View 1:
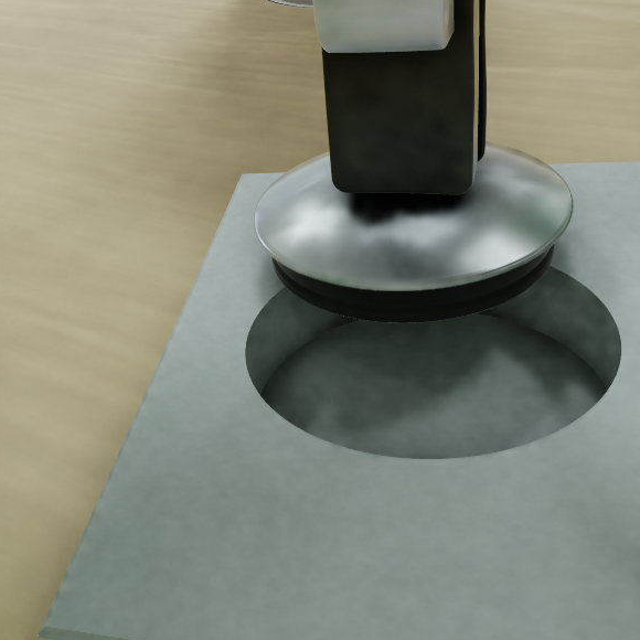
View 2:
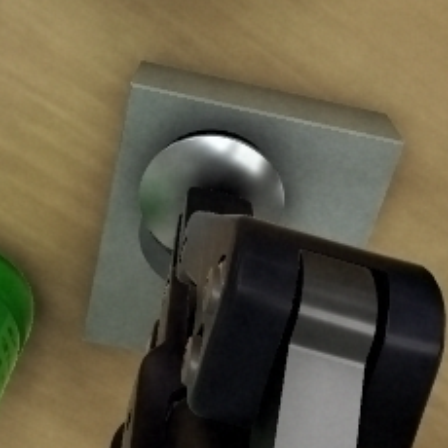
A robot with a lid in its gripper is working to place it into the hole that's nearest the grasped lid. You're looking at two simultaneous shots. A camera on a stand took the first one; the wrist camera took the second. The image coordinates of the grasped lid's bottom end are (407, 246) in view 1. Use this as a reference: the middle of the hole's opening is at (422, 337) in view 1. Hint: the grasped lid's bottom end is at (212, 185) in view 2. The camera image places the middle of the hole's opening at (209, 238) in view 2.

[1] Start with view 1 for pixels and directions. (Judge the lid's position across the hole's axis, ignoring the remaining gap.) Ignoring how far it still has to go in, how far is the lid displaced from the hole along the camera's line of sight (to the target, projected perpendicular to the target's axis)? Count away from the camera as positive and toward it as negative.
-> +24.1 mm
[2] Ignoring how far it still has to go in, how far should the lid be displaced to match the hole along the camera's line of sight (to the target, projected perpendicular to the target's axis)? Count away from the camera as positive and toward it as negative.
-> -24.1 mm
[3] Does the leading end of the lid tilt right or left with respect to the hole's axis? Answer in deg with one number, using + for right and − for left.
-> -1
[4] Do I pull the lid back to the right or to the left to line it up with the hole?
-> right
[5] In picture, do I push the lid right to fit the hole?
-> Yes
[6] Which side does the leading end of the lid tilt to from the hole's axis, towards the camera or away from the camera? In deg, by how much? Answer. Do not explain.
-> 1° towards
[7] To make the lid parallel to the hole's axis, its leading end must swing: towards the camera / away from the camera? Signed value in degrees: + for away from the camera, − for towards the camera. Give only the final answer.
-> 1
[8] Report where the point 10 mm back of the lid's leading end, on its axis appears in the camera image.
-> (405, 195)
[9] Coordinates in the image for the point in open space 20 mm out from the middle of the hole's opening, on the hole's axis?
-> (417, 225)
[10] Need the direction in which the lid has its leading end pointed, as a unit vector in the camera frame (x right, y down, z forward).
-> [0.20, 0.83, 0.52]
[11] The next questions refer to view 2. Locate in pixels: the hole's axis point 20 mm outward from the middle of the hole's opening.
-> (207, 279)
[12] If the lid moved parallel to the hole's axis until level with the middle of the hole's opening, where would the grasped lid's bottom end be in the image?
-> (212, 183)
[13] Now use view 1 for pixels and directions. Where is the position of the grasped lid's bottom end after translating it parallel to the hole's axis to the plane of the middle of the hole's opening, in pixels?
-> (408, 254)
